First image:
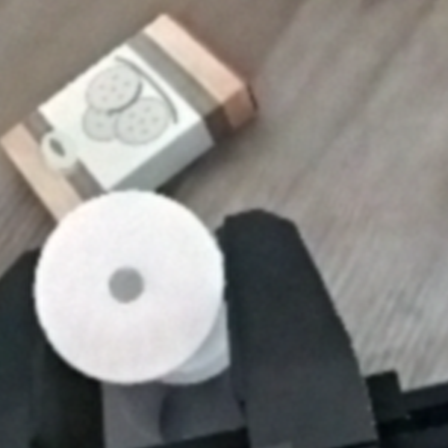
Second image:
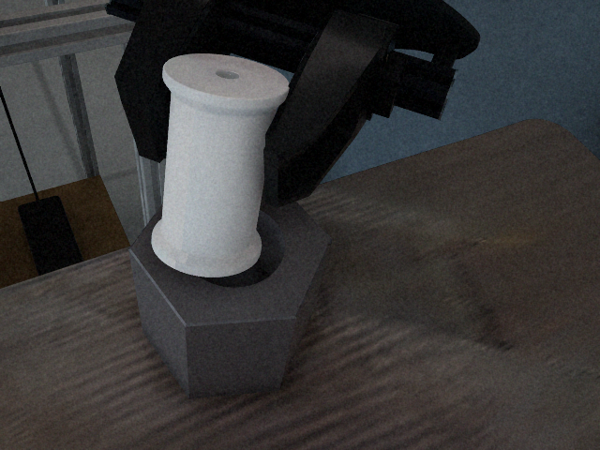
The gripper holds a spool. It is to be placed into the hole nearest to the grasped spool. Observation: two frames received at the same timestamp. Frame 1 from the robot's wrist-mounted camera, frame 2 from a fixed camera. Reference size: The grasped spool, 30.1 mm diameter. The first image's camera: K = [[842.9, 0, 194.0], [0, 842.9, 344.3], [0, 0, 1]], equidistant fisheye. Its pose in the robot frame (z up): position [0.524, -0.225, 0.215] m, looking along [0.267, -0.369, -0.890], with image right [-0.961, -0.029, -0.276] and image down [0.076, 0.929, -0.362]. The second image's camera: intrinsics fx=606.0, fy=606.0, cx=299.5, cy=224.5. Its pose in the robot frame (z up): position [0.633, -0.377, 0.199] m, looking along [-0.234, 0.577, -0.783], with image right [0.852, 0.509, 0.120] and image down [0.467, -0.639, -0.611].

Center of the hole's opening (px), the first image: (184, 377)
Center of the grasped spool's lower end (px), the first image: (181, 312)
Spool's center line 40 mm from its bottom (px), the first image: (138, 291)
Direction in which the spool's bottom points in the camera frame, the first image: [0.16, 0.04, 0.99]
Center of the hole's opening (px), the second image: (233, 243)
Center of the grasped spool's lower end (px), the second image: (207, 244)
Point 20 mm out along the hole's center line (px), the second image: (236, 200)
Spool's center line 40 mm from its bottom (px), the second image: (223, 110)
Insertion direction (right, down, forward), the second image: [-0.12, 0.61, 0.78]
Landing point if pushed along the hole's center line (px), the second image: (207, 264)
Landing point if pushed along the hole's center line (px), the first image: (194, 330)
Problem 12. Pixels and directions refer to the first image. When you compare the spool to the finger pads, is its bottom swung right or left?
Left
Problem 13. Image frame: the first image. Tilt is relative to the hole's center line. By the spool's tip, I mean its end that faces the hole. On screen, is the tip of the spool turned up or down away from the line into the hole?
up
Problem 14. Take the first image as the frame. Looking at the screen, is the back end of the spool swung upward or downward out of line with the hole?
downward
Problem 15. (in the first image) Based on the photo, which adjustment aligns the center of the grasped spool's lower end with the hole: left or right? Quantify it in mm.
Left, 2.2 mm
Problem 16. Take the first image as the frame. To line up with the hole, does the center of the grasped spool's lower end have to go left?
Yes
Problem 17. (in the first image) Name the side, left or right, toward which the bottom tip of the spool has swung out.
left
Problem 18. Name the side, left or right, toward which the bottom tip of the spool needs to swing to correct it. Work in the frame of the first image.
right
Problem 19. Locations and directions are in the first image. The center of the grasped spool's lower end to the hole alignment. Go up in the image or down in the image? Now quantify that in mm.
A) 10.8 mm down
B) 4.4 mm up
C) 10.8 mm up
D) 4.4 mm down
A
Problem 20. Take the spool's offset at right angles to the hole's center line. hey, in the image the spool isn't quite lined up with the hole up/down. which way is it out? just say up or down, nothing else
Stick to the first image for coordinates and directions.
up
